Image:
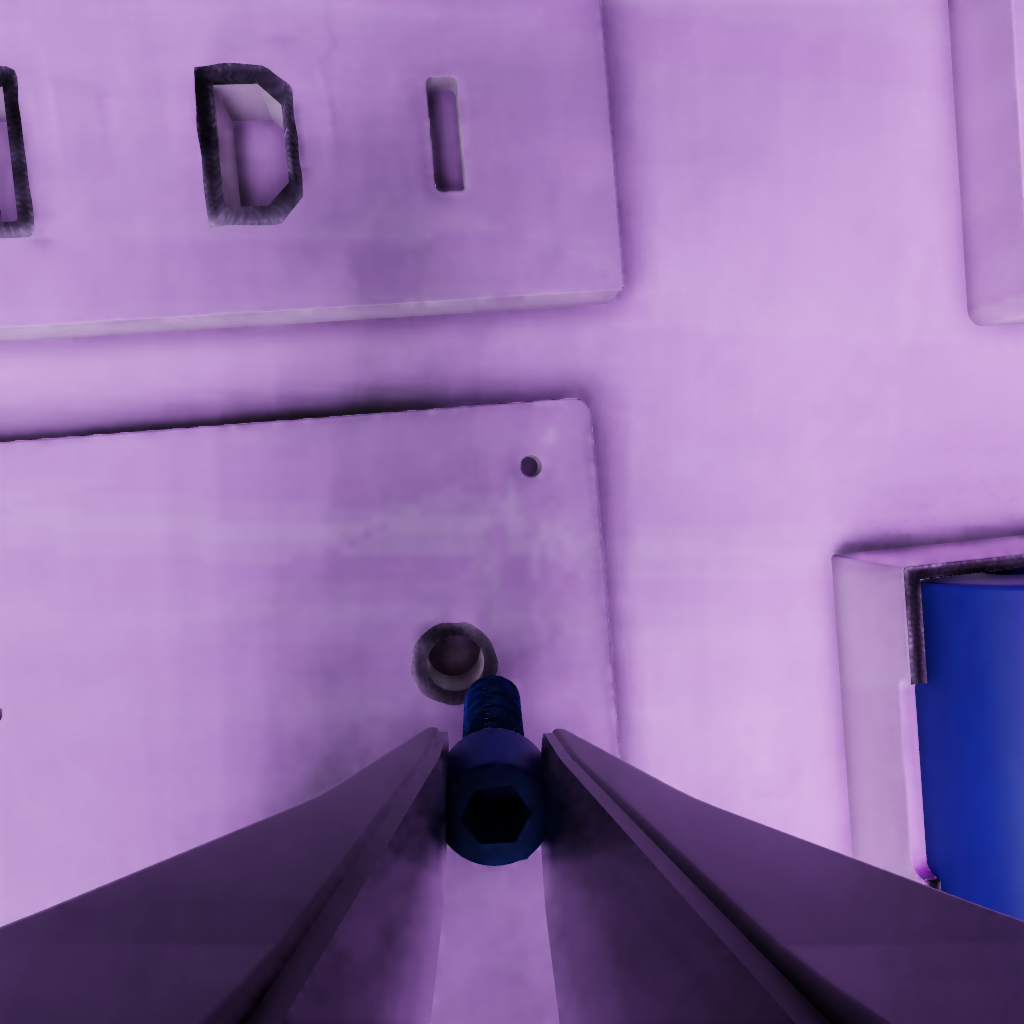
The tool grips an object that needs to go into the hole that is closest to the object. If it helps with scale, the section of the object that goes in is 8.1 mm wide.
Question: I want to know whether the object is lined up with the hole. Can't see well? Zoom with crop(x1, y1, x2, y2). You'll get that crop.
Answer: crop(370, 590, 610, 830)
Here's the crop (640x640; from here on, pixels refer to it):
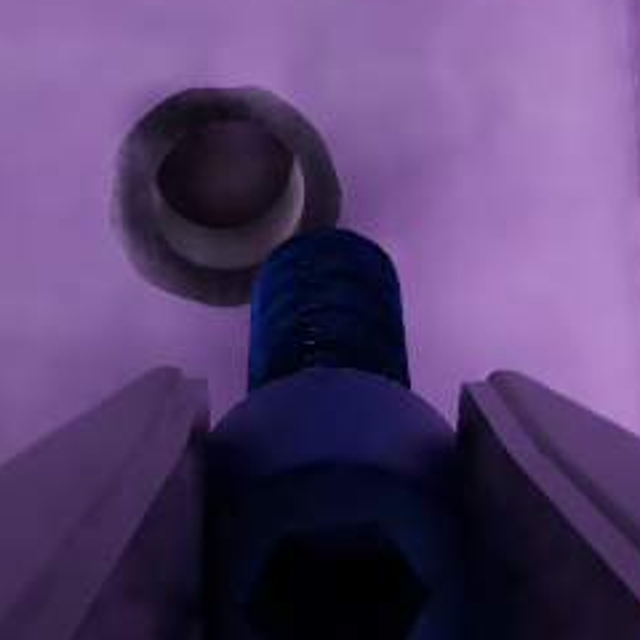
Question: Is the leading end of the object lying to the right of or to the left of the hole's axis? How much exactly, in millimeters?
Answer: Right, 5.0 mm
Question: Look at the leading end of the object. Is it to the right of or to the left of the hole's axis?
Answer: Right
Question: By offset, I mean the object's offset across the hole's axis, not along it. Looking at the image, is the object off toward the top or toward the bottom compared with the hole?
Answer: It's off toward the bottom of the image.
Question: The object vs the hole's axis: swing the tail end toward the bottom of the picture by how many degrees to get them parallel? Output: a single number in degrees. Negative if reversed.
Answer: -10
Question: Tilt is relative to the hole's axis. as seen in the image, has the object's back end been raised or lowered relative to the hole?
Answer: it's been lowered.
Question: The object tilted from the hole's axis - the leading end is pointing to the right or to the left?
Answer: Right
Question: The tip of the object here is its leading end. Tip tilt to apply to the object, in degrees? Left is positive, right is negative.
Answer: +4°
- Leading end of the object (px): [326, 293]
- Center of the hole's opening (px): [229, 196]
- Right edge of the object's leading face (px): [401, 293]
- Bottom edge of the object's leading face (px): [326, 363]
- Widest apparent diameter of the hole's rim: 154 px
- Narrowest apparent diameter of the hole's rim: 149 px
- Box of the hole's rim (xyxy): [152, 120, 304, 271]
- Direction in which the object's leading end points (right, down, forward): [-0.04, -0.19, 0.98]
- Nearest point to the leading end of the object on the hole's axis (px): [234, 229]
